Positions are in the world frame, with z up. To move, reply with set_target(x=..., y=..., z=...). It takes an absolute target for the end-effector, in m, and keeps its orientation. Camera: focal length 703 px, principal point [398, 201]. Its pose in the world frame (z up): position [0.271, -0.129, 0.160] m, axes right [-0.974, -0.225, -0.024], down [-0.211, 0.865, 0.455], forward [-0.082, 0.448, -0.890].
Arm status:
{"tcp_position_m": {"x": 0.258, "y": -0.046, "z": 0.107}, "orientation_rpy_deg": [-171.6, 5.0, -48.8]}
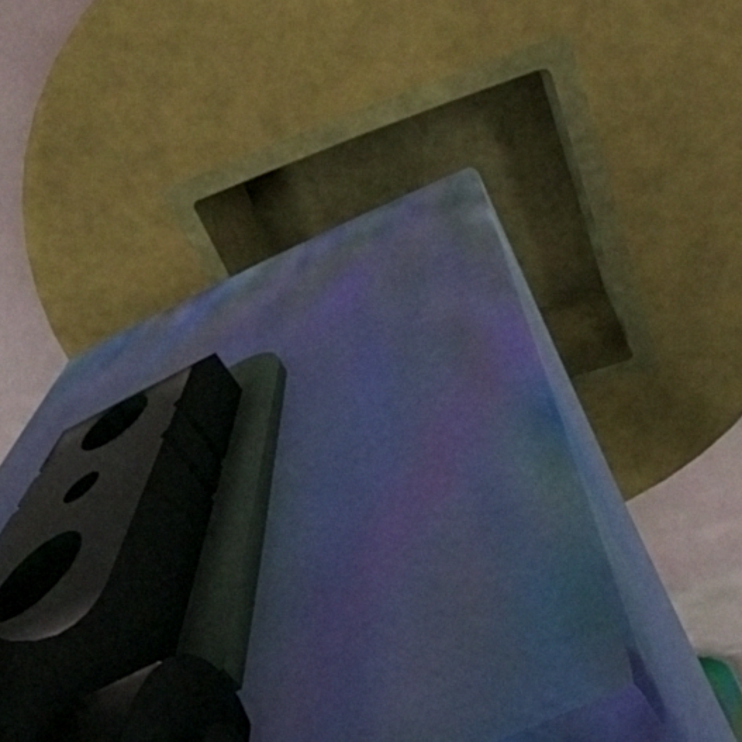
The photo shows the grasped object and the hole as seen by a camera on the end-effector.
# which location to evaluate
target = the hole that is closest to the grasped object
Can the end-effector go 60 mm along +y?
set_target(x=0.258, y=0.014, z=0.107)

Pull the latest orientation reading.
[-171.6, 5.0, -48.8]

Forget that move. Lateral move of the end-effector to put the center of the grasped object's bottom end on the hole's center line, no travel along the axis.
set_target(x=0.249, y=-0.054, z=0.107)
